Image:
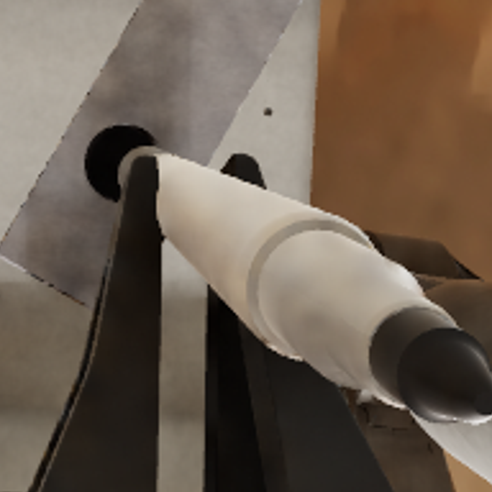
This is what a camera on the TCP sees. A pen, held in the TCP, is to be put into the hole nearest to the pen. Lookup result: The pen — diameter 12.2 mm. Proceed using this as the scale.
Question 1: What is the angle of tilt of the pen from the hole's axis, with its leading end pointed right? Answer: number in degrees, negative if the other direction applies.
-1.1

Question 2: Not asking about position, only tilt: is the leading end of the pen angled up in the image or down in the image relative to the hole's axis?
Up

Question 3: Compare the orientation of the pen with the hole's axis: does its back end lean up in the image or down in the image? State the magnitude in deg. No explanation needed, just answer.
2.4° down

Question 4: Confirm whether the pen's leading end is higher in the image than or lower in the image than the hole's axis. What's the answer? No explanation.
Lower

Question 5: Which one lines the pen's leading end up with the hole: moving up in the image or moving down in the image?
Up

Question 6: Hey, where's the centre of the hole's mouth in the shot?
(124, 163)

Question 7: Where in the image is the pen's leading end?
(145, 174)

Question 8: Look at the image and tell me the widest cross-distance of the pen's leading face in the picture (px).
56

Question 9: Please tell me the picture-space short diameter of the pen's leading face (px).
55

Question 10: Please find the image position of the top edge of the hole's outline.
(124, 123)

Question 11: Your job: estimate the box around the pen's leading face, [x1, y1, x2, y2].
[117, 146, 173, 202]

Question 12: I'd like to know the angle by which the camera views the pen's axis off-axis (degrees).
7.8

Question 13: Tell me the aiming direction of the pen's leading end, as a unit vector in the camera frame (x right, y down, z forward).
[-0.06, -0.02, 1.00]

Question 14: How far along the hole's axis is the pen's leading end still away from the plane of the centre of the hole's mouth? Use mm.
Can't tell exactly from nearly end-on: about 0 to 20 mm. A side view would help.

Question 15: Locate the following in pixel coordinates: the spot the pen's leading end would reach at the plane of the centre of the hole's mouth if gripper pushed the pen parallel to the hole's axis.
(141, 172)

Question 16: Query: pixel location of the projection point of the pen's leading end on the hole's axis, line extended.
(127, 164)
